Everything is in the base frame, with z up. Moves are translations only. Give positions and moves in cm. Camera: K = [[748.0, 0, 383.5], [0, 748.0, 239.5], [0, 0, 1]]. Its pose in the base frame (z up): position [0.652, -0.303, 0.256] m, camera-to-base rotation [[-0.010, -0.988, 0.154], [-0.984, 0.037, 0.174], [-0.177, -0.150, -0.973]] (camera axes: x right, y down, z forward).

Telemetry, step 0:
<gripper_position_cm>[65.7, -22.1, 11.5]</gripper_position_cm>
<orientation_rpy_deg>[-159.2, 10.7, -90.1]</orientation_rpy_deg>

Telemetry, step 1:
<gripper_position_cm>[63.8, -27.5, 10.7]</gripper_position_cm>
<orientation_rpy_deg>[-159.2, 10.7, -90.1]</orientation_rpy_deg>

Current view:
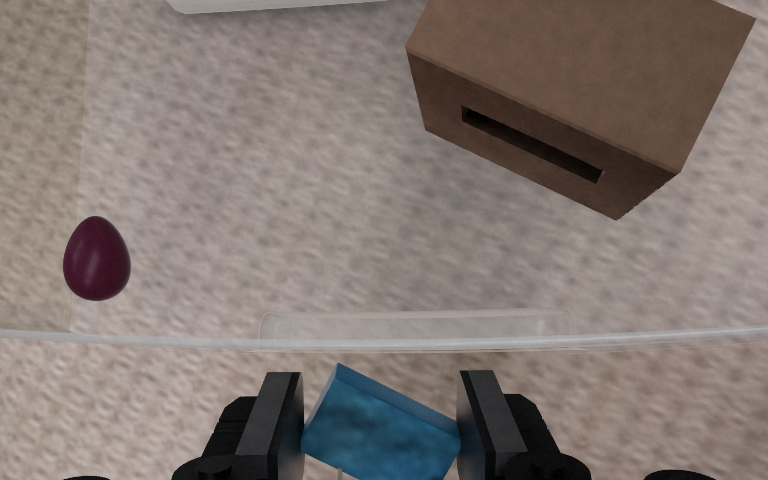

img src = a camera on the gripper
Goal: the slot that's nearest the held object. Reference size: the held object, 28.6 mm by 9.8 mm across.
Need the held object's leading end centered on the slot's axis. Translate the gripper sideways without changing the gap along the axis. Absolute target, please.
[63.8, -27.5, 10.7]
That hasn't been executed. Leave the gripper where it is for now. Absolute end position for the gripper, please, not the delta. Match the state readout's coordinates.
[63.8, -27.5, 10.7]
